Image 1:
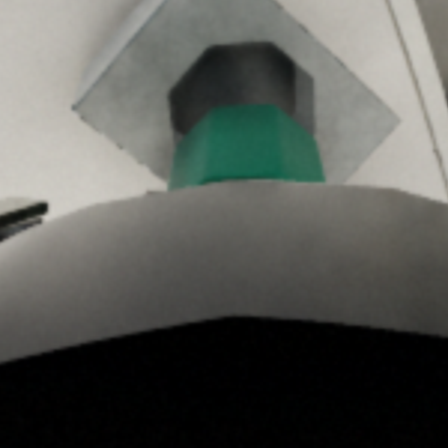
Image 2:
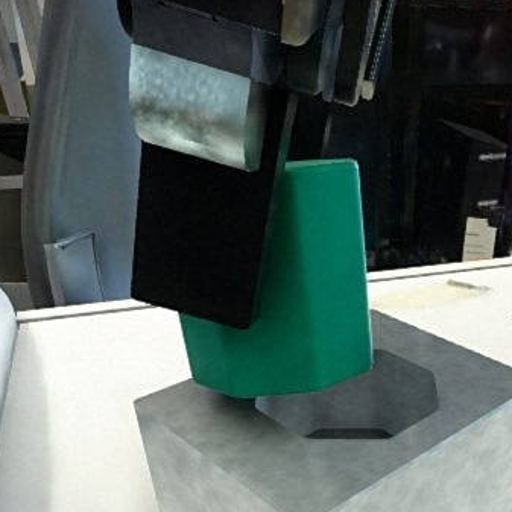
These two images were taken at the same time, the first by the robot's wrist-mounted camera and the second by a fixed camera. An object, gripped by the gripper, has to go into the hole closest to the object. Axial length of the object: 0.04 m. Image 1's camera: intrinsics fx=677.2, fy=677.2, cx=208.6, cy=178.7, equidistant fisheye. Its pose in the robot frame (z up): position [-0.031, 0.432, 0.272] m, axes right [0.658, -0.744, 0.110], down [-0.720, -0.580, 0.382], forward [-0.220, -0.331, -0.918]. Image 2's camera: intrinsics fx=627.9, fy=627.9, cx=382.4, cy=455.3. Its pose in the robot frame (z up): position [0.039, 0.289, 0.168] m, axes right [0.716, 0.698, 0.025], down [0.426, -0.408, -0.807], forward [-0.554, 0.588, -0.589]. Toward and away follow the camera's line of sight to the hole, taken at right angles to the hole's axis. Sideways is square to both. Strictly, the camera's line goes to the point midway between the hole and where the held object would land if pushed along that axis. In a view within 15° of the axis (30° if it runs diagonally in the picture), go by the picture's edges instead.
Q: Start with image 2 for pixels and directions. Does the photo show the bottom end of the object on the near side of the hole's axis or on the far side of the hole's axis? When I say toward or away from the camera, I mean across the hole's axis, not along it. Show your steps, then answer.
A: Image 2: leading end at (285, 365), hole at (347, 388)
Image 1: leading end at (247, 168), hole at (243, 115)
Let g be the gap along the axis, d the offset away from image 2's camera, and s the offset to the right in image 2
s ≈ -13.6 mm
In image 2 it looks 5.1 mm out along the axis: 0.87 g + 0.5 d + 0.03 s = 5.1
In image 1 it looks -6.2 mm across the axis (right is positive): -0.94 d + 0.33 s = -6.2
Solving: g = 5.3 mm, d = 1.8 mm
Answer: far side

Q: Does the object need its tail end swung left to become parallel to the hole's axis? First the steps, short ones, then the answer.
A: Leading end at (285, 365)
20 mm back along its center line: (272, 274)
If it were straight, that would be at (279, 278)
The difference has a component of 7.4 px left
At about 4.89 px/mm, that's 7.4 / 4.89 = 1.5 mm
Its tail end leans asin(1.5 / 20) = 4° that way, so its leading end points right
Answer: no

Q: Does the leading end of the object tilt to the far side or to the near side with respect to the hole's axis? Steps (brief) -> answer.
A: Leading end at (285, 365)
20 mm back along its center line: (272, 274)
If it were straight, that would be at (279, 278)
The difference has a component of 5.7 px to the far side
At about 1.75 px/mm, that's 5.7 / 1.75 = 3.3 mm
Its tail end leans asin(3.3 / 20) = 9° that way, so its leading end points to the near side
Answer: near side
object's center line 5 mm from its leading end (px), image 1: (247, 177)
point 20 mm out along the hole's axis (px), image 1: (256, 139)
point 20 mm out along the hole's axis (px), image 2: (346, 305)
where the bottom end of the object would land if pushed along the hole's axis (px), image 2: (287, 386)
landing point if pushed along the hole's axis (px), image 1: (244, 162)
